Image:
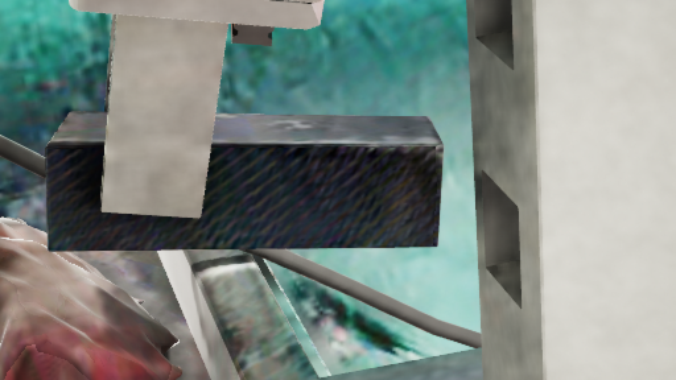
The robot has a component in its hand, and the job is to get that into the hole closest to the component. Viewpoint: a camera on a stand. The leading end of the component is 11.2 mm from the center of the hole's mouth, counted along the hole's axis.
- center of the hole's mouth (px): [501, 238]
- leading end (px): [435, 181]
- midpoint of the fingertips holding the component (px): [151, 158]
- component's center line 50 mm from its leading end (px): [231, 180]
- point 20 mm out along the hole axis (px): [423, 254]
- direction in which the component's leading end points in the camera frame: [1.00, 0.00, 0.09]
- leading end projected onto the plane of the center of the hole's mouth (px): [478, 172]

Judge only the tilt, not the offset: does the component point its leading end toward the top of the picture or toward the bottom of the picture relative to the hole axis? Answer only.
down

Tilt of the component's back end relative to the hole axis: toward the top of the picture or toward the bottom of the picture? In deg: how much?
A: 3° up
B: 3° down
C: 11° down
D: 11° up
D

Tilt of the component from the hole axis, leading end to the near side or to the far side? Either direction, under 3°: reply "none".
near side

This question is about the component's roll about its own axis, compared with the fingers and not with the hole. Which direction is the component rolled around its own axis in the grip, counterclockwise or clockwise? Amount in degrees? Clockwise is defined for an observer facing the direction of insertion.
counterclockwise, 21°

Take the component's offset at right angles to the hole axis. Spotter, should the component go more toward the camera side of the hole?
Yes

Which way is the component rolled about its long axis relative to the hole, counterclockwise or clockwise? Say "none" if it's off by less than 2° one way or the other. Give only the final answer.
counterclockwise

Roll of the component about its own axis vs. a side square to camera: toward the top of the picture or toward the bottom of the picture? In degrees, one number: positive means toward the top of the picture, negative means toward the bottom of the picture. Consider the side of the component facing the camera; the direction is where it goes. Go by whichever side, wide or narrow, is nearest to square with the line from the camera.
-21
